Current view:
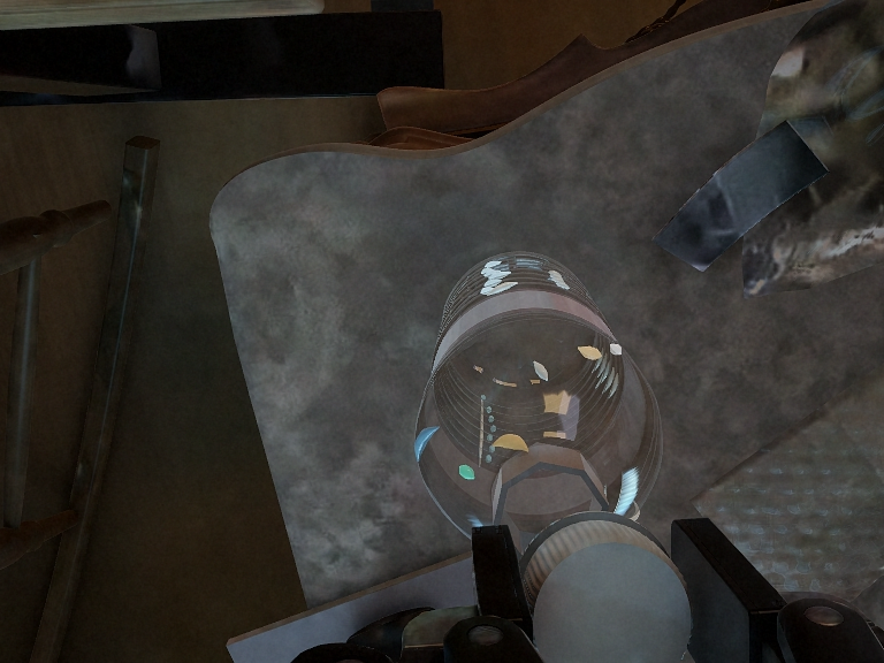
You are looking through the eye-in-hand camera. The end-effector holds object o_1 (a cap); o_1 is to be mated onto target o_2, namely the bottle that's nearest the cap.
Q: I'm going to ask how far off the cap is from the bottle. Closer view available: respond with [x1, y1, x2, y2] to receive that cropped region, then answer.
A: [470, 373, 760, 663]
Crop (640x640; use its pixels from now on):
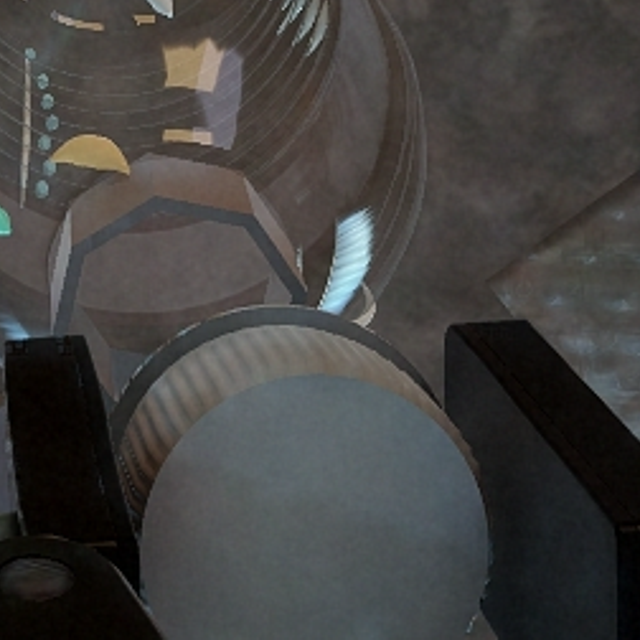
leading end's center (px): [275, 484]
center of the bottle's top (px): [179, 315]
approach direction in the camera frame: [0.05, -0.22, 0.97]
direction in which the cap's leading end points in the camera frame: [-0.02, -0.01, 1.00]
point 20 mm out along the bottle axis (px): [195, 415]
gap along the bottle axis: 22.3 mm
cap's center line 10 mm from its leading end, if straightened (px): [290, 548]
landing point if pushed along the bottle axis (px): [246, 365]
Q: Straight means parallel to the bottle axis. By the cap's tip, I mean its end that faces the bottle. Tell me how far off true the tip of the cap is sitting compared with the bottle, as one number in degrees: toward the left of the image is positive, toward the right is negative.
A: 6°
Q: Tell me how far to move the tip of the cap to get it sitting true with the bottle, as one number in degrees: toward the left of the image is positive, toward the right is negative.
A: -6°
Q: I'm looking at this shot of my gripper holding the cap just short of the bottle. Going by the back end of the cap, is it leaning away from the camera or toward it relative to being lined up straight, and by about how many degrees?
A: Toward the camera, 11°
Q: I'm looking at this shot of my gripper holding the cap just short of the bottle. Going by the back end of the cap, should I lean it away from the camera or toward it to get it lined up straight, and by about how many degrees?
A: Away from the camera, 11°
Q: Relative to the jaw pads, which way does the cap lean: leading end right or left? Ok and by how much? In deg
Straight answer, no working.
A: 0°
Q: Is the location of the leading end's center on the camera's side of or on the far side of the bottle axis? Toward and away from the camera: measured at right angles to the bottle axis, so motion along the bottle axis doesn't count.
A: far side
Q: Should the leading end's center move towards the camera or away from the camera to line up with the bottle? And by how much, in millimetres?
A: 6.2 mm towards
